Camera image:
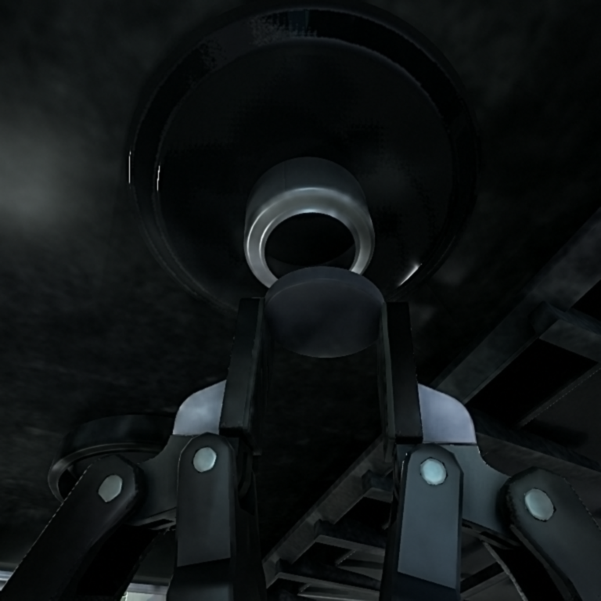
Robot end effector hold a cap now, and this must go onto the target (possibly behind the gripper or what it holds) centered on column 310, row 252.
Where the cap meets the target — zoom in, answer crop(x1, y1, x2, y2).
crop(190, 130, 470, 410)
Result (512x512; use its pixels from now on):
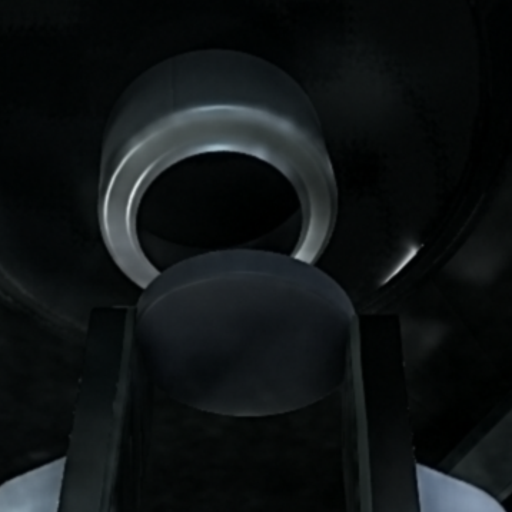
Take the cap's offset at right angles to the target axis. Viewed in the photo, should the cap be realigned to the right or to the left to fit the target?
Left
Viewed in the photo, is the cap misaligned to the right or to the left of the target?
Right
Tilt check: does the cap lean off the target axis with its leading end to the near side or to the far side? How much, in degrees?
8° to the near side
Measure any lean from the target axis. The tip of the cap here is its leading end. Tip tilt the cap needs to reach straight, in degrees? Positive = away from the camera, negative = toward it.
+8°
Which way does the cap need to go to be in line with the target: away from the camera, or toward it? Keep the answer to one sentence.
It needs to go toward the camera.
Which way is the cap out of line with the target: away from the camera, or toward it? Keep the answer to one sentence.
It is out of line away from the camera.
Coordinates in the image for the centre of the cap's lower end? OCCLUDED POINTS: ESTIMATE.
(244, 326)
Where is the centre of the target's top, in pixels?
(219, 224)
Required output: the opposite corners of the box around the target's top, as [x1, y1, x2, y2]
[130, 143, 307, 294]
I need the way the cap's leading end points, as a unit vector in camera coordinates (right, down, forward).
[0.06, -0.75, 0.66]
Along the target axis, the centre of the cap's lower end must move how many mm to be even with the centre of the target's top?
27 mm
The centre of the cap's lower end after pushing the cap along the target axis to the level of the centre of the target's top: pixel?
(231, 231)
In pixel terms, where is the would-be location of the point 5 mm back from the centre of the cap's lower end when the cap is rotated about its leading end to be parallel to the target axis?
(247, 347)
